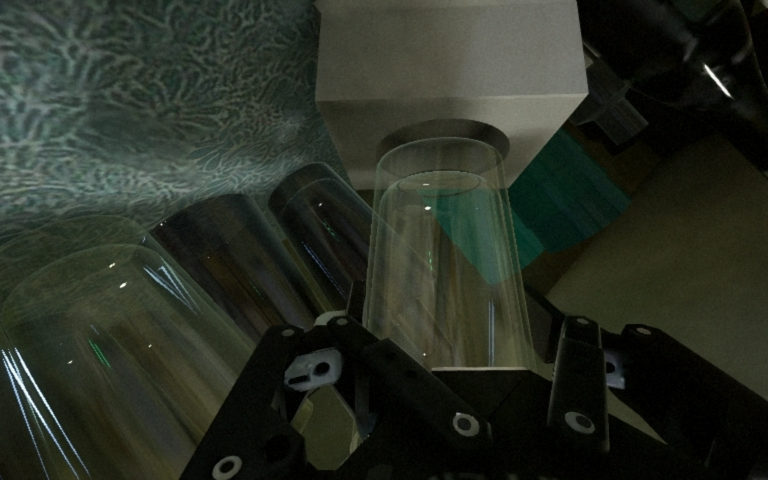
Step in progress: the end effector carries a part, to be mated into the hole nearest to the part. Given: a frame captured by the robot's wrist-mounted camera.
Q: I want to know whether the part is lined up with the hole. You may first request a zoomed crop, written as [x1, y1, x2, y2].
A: [250, 30, 650, 430]
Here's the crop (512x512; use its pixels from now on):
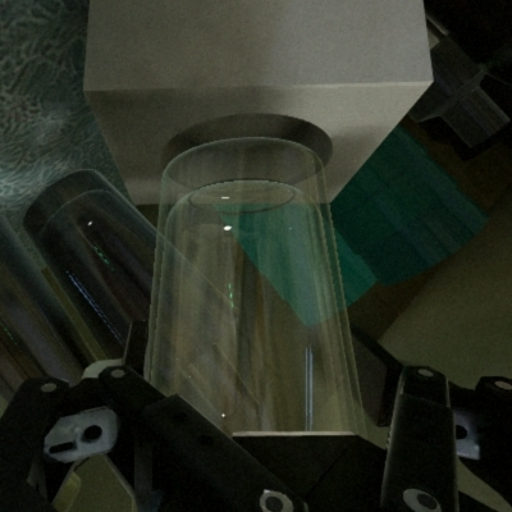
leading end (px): [239, 169]
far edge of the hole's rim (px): [243, 194]
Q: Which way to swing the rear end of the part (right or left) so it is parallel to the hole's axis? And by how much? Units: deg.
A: left, 1 degree
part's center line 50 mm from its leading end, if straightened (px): [241, 290]
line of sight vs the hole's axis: 63 degrees
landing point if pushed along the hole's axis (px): [239, 163]
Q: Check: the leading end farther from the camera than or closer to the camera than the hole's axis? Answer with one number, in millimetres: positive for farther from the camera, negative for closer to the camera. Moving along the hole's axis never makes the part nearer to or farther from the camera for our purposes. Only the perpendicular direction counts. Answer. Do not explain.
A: 0.9
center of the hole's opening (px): [243, 162]
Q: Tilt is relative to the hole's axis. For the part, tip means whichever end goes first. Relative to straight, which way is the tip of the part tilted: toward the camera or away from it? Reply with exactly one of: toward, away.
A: toward
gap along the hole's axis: 2.5 mm
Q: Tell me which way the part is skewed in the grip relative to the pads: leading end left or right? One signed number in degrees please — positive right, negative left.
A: -1
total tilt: 4 degrees
